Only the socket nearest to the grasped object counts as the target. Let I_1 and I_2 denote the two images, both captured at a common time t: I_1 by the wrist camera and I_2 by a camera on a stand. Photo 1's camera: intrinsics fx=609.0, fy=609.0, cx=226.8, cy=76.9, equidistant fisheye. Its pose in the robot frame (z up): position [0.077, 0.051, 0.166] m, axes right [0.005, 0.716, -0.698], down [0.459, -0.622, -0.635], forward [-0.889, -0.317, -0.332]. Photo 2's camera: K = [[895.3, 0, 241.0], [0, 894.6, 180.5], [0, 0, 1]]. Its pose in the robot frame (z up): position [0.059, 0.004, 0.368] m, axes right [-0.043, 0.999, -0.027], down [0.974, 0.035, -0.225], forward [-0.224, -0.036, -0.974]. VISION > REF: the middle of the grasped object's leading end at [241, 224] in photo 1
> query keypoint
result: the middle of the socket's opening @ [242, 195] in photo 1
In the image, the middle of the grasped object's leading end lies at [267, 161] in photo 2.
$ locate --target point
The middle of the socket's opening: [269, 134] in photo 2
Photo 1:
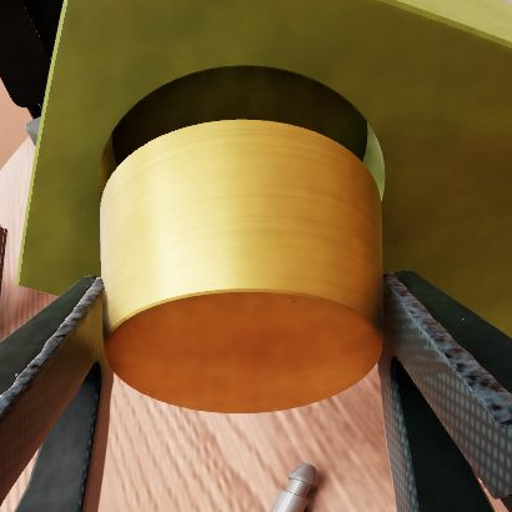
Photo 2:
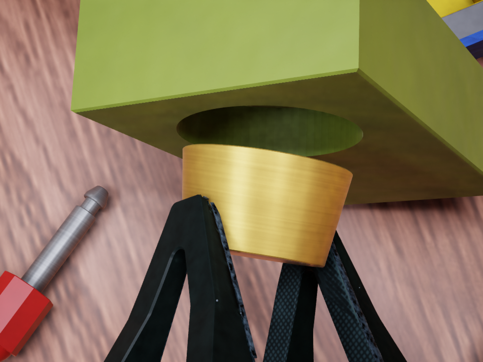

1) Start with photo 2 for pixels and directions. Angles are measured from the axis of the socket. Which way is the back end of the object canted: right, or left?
It's canted left.
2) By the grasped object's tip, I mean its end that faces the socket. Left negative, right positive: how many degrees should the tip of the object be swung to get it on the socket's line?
-7°
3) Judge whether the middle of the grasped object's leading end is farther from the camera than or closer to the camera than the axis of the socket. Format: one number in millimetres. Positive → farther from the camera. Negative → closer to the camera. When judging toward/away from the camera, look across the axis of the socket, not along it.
0
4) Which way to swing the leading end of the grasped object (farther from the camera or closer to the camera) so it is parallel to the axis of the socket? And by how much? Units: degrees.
6° farther
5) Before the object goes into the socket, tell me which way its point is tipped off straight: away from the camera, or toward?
Toward
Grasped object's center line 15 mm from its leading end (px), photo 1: [242, 293]
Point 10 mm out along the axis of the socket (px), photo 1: [243, 230]
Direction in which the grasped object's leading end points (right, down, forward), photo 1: [0.00, -0.60, 0.80]
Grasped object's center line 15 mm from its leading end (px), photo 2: [259, 211]
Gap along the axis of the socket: 9 mm
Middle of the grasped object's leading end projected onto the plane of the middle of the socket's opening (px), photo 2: [268, 133]
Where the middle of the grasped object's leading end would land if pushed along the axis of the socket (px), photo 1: [240, 194]
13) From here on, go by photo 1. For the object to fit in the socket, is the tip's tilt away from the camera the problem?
No
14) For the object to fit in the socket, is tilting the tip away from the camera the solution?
Yes
